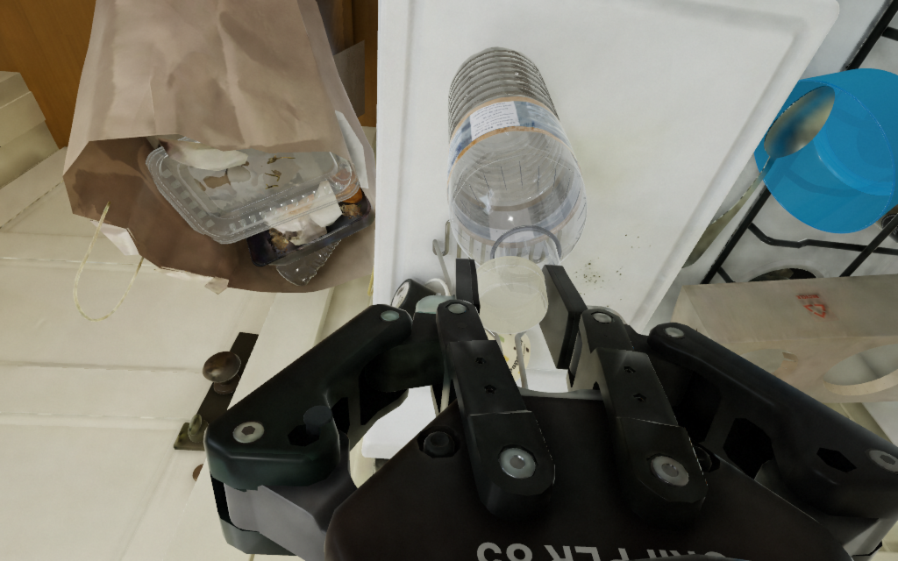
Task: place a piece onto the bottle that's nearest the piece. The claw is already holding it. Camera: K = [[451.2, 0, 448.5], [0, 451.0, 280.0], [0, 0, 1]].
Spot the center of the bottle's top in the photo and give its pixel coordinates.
[529, 273]
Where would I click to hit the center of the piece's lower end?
[507, 284]
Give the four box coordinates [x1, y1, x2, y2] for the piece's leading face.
[469, 255, 544, 310]
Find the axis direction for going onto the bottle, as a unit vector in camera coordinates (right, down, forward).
[0.01, -0.67, 0.74]
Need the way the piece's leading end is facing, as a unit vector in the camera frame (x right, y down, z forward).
[0.01, -0.67, 0.74]
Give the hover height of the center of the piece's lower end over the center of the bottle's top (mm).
6.9 mm
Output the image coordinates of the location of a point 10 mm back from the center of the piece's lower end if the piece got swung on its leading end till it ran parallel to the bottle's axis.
[509, 303]
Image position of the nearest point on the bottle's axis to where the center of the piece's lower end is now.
[531, 286]
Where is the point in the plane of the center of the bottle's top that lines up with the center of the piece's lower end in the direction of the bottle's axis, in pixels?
[505, 272]
